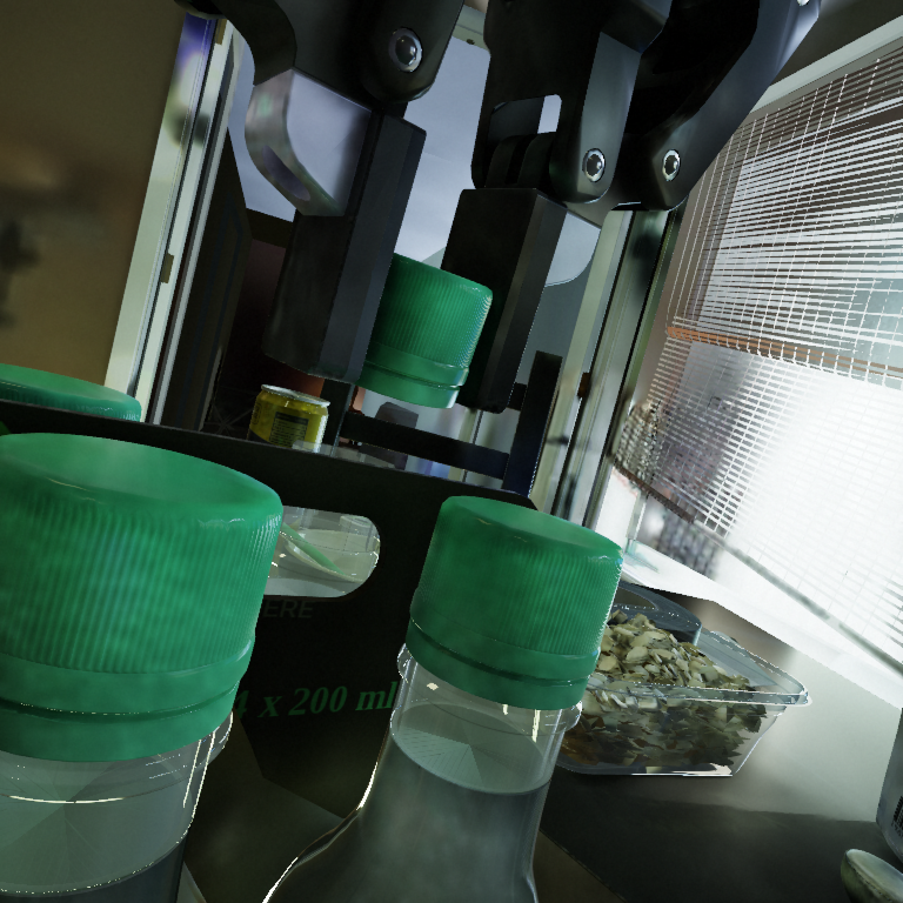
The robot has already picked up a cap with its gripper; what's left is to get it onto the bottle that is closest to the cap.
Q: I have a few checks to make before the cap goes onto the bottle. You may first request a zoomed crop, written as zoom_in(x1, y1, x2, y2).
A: zoom_in(210, 160, 600, 550)
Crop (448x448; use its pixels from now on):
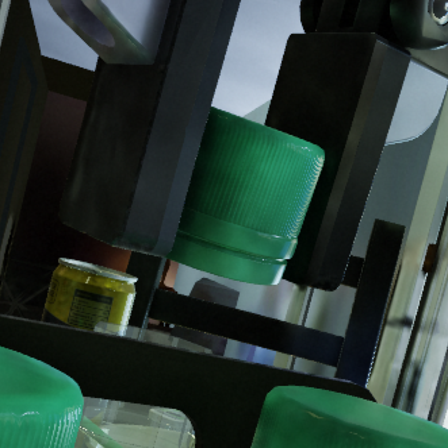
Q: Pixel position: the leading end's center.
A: (199, 254)
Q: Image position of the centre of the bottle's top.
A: (155, 338)
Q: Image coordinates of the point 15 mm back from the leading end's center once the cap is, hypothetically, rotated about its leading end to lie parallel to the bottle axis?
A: (225, 156)
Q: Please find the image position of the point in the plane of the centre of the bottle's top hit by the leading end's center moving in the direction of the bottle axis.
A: (172, 354)
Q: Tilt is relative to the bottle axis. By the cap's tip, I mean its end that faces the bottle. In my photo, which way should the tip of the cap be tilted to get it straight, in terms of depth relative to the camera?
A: Toward the camera
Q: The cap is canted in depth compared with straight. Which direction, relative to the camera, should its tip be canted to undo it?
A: Toward the camera
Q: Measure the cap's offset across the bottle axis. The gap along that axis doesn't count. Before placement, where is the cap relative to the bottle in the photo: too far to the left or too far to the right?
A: It's too far to the right.
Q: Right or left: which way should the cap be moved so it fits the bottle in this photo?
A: left
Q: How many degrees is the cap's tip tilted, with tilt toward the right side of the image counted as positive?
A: -3°
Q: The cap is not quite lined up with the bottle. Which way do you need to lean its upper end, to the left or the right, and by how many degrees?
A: To the left, 3°
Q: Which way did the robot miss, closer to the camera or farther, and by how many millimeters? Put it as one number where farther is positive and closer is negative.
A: -14.2 mm
